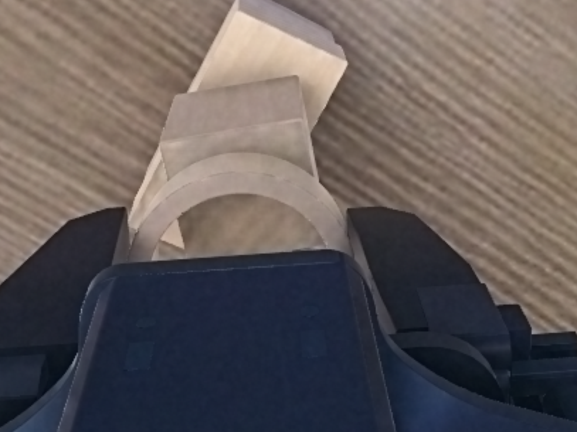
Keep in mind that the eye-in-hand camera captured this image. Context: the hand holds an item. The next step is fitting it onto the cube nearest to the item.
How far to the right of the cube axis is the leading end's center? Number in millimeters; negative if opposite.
+0.5
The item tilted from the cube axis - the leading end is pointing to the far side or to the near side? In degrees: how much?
8 degrees to the far side
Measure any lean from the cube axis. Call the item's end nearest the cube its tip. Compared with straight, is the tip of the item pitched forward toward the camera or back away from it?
The tip is pitched back away from the camera.
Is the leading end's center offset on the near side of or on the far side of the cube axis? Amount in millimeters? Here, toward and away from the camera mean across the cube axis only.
9.3 mm to the far side
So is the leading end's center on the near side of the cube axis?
No
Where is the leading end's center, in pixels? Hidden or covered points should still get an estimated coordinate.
[243, 254]
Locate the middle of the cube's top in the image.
[244, 195]
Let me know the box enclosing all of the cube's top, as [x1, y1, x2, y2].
[156, 116, 328, 271]
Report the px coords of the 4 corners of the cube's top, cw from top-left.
[156, 141], [305, 116], [328, 246], [185, 271]
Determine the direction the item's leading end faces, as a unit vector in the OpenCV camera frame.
[-0.07, -0.11, 0.99]
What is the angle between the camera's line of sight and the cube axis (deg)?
24
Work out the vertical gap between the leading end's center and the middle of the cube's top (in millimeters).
7.1
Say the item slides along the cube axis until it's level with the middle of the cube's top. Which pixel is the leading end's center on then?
[244, 237]
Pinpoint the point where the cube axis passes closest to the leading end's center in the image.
[243, 210]
